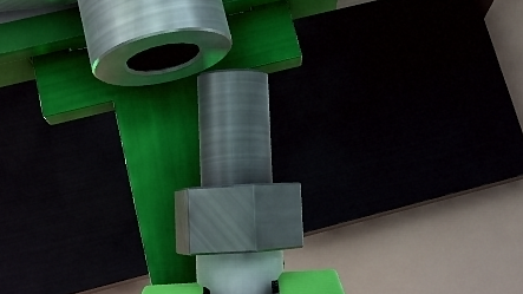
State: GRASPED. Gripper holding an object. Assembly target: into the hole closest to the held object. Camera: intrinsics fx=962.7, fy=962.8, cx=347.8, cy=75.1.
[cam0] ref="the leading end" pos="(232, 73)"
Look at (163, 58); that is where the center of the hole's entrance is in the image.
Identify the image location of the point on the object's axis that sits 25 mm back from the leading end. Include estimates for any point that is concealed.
(239, 250)

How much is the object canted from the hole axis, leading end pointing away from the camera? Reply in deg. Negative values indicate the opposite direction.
-10

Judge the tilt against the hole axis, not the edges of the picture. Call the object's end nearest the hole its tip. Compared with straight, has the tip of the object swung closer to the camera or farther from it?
closer

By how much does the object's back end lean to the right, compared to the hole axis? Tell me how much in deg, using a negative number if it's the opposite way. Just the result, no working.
-11

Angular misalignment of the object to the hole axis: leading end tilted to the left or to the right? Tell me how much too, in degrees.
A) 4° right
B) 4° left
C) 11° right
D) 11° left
C

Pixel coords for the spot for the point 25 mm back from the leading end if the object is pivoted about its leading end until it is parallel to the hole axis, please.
(275, 243)

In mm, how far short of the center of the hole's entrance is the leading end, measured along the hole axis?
4.3 mm

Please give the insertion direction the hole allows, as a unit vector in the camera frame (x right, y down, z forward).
[-0.26, -0.93, 0.27]

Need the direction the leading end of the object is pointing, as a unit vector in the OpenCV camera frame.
[-0.05, -0.99, 0.13]

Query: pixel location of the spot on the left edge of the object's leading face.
(197, 74)

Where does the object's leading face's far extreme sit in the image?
(233, 78)

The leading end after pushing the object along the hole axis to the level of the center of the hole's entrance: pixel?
(225, 45)
